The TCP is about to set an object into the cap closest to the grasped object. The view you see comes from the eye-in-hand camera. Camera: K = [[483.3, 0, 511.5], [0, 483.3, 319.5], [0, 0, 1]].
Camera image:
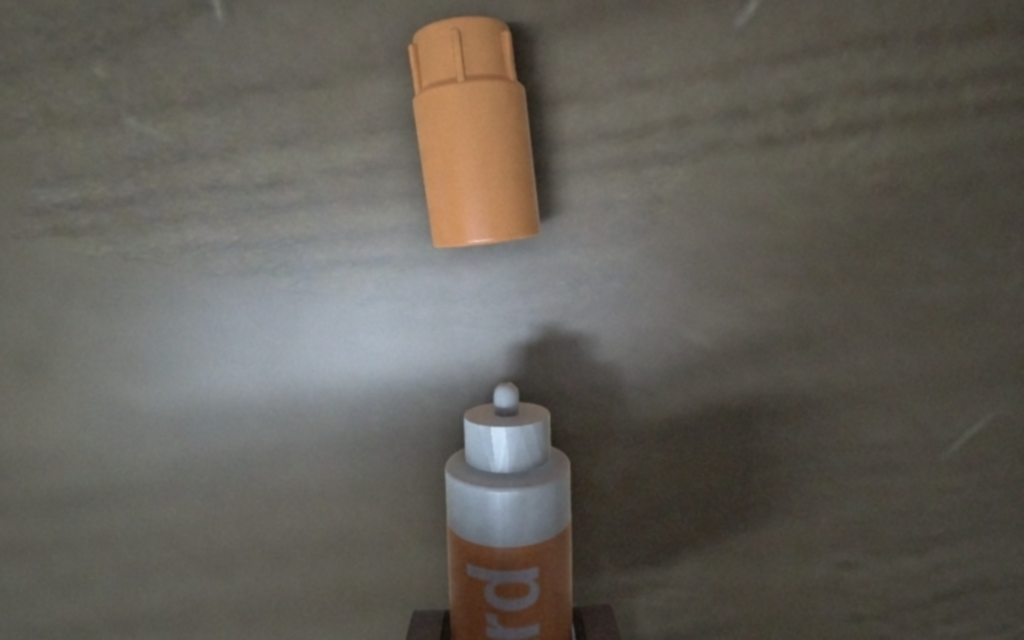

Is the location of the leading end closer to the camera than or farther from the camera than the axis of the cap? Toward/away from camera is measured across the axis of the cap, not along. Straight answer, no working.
closer

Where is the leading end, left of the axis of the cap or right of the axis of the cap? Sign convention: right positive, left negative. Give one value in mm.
0.1

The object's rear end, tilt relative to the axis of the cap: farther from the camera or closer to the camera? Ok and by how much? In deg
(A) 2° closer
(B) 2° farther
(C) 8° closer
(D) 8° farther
C

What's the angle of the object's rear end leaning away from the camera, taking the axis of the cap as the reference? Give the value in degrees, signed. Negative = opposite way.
-8
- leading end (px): (506, 382)
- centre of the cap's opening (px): (487, 240)
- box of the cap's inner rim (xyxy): [441, 234, 532, 246]
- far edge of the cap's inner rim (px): (487, 237)
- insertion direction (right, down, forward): [-0.12, -0.97, -0.23]
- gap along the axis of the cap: 20.0 mm
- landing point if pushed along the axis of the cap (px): (488, 244)
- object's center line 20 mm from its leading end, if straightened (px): (521, 503)
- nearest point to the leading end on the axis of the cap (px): (503, 363)
